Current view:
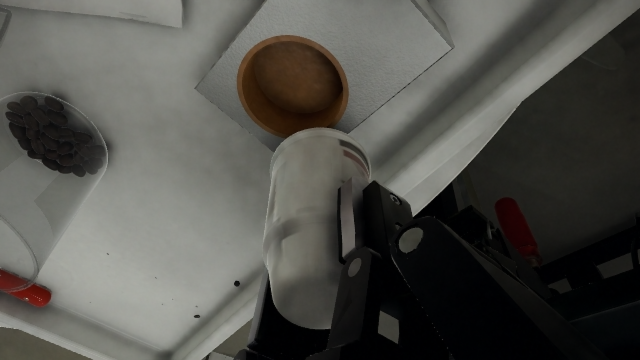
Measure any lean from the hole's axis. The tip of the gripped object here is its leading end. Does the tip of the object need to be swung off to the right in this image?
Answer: Yes.

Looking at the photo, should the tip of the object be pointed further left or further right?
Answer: It should be pointed further right.

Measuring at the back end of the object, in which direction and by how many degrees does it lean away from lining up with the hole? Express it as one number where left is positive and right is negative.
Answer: -6°

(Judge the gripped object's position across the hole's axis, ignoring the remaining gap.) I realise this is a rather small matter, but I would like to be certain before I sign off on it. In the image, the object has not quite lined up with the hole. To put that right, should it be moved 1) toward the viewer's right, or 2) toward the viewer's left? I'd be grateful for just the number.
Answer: 2

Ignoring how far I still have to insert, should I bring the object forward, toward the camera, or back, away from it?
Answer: I should bring it forward.

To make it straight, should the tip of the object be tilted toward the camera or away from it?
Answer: The tip should be tilted 5° toward the camera.
